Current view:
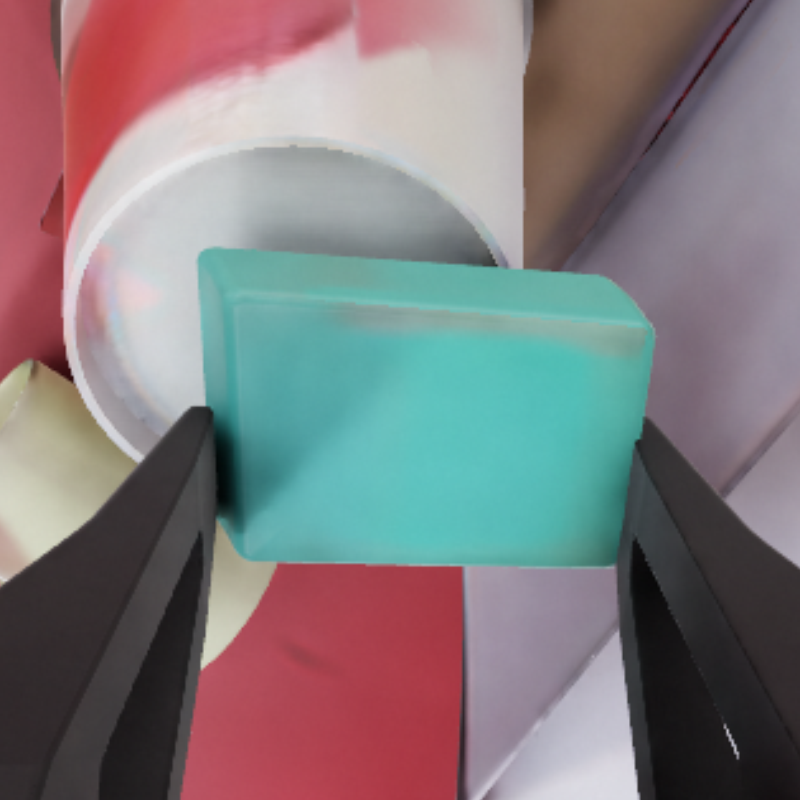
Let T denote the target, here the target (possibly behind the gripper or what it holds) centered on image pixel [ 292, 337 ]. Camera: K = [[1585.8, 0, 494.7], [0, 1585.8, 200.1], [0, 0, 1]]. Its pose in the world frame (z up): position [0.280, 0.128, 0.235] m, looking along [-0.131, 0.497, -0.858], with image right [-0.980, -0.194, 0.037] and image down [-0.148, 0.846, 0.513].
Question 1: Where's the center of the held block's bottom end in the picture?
(407,391)

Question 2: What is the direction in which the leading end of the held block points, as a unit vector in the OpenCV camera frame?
[-0.05, -0.55, 0.83]

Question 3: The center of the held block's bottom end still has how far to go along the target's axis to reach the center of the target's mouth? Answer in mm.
3.8 mm

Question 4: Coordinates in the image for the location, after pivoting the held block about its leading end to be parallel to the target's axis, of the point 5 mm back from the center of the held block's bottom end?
(407,418)

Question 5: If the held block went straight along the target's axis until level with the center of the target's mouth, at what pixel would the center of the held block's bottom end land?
(408,371)

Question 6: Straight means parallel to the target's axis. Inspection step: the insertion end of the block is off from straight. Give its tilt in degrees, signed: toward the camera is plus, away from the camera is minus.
3°

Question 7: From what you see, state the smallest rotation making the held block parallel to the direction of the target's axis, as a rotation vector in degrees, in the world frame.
[2, 1, 0]

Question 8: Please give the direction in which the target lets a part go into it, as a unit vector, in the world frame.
[0.00, 0.00, -1.00]

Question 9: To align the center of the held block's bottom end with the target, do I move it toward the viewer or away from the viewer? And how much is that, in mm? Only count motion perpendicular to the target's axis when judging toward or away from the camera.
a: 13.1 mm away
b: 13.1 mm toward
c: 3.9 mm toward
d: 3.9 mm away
c

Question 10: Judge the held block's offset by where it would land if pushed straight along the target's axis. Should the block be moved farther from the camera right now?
No

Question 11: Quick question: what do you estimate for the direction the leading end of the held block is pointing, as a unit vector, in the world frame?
[0.02, -0.04, -1.00]

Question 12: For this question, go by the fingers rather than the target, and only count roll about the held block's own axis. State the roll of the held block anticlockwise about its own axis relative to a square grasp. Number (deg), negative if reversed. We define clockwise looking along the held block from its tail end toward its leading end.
0

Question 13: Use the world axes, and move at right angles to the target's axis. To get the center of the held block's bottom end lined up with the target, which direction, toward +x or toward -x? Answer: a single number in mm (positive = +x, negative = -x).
14.0

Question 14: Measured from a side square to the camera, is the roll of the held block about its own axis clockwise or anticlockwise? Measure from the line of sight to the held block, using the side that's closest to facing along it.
clockwise
